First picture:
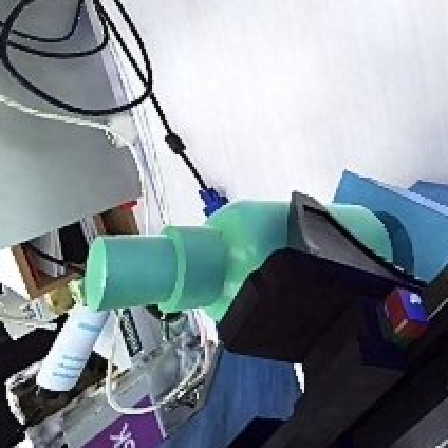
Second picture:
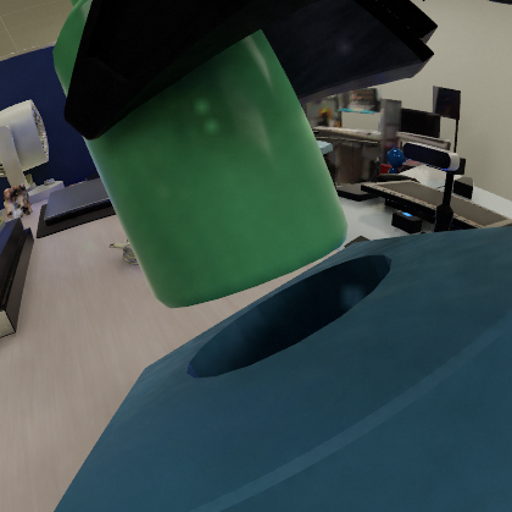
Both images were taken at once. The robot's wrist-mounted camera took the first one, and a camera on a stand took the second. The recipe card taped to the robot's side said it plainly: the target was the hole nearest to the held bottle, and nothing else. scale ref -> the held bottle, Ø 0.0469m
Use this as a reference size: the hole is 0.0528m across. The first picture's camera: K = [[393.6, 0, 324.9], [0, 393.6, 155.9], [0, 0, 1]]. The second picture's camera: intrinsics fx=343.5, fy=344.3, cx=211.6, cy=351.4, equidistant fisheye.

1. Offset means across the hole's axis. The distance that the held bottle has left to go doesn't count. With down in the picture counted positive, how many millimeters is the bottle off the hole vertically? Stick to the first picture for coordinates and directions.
-3.1 mm
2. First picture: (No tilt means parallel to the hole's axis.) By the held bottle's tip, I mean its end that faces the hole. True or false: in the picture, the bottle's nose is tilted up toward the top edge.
True
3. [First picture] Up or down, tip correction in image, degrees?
Down 9.2°
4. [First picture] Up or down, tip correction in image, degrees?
Down 9.2°
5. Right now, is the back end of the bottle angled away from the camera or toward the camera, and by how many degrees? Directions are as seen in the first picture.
Toward the camera, 6.5 degrees
